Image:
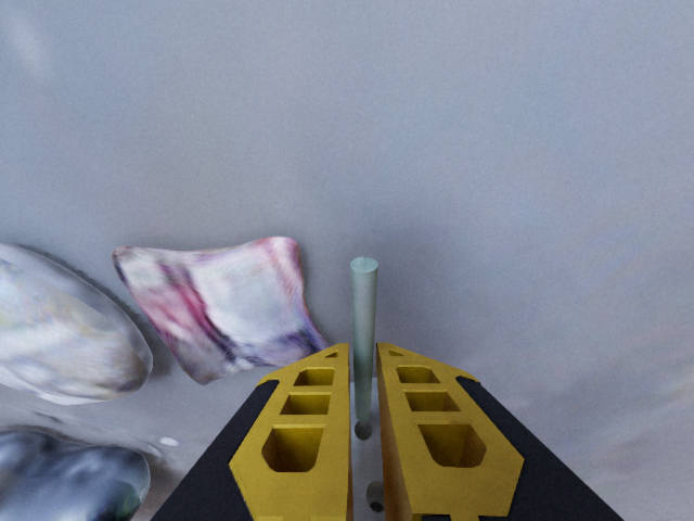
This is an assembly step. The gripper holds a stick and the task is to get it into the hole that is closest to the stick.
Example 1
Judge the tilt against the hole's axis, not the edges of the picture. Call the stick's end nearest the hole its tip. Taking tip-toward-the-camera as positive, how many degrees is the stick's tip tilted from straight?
-4 degrees
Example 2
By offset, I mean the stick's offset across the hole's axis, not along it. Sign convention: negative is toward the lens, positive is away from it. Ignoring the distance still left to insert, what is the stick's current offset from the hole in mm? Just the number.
3.7
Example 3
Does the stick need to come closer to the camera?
Yes.
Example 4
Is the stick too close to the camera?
No.
